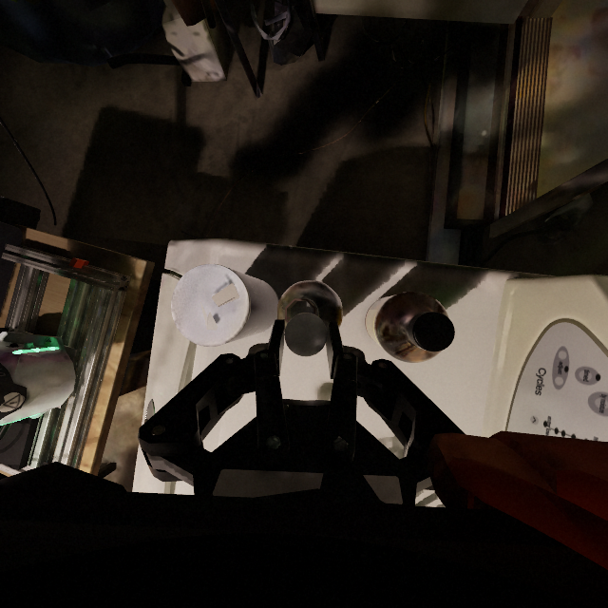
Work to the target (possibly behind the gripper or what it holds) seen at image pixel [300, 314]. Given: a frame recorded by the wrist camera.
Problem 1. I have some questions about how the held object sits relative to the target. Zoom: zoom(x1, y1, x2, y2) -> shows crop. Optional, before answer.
zoom(230, 270, 360, 400)
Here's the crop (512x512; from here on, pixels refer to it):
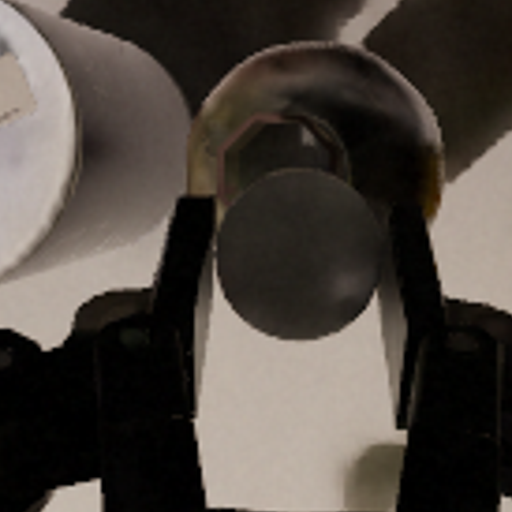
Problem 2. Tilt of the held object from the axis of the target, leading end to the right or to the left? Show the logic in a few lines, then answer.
Leading end at (297, 247)
20 mm back along its center line: (301, 257)
If it were straight, that would be at (283, 257)
The difference has a component of 18.2 px to the right
At about 5.74 px/mm, that's 18.2 / 5.74 = 3.2 mm
Its back end leans asin(3.2 / 20) = 9° that way, so its leading end points to the left
Answer: Left
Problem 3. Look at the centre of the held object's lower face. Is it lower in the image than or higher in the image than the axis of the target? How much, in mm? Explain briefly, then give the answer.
Leading end at (297, 247), target at (276, 173)
Gap along the axis ≈ 5.9 mm
Pushed straight on, it lands at (301, 244)
Its miss has a component of 70.7 px toward the bottom of the picture
Scale that way ≈ 5.07 px/mm
Offset = 70.7 / 5.07 = 13.9 mm
Answer: 13.9 mm lower
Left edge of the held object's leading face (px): (216, 247)
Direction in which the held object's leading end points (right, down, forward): [-0.03, 0.02, 1.00]
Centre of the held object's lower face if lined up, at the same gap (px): (271, 174)
